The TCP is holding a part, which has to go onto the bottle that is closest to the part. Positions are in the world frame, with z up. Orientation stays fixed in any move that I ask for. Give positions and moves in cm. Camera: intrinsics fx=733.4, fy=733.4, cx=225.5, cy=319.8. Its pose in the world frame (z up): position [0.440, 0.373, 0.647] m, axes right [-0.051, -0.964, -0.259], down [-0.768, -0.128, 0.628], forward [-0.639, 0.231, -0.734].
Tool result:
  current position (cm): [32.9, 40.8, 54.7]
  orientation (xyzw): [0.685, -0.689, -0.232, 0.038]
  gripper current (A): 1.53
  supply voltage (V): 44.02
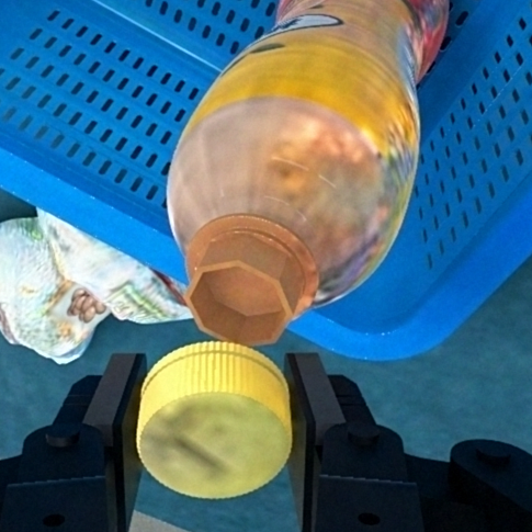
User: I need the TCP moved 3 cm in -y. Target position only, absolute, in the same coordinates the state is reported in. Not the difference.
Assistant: [32.9, 37.8, 54.7]

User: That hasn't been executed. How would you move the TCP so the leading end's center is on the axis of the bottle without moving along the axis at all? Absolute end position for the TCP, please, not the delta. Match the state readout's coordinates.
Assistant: [33.6, 40.9, 54.7]

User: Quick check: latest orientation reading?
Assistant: [0.685, -0.689, -0.232, 0.038]
